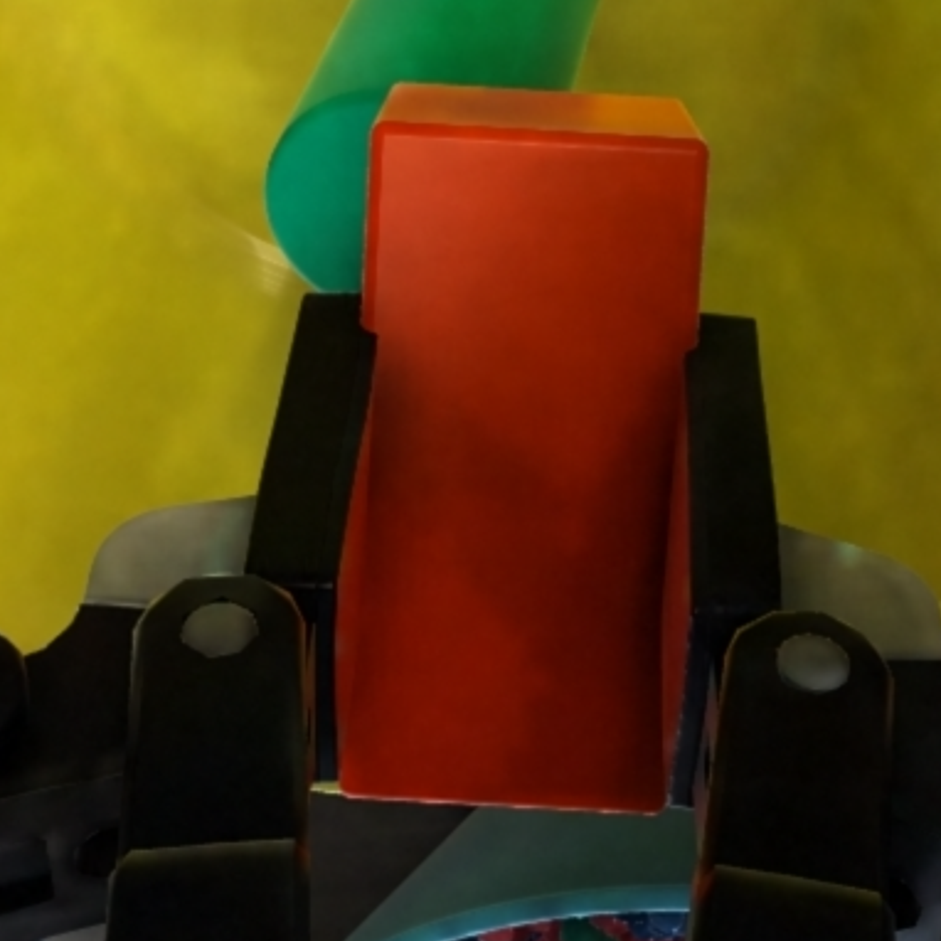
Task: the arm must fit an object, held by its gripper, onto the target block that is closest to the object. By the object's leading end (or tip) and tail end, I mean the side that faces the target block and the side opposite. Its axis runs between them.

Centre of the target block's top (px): [393, 213]
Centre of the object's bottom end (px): [520, 386]
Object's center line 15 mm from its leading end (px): [519, 428]
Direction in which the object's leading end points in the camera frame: [0.00, -0.10, 0.99]
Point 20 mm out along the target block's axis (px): [346, 325]
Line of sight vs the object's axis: 15°
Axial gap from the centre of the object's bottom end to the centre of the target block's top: 13.0 mm
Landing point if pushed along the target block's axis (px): [542, 311]

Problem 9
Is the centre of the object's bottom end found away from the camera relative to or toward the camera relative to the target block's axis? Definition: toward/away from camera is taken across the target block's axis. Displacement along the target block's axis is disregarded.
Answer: Away

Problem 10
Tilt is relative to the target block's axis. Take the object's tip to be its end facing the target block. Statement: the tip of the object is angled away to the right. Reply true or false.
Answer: false

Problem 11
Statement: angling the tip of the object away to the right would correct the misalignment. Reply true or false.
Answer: true

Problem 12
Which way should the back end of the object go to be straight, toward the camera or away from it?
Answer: Away from the camera, by 24°.

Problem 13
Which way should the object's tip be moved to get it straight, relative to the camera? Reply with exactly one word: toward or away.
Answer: toward
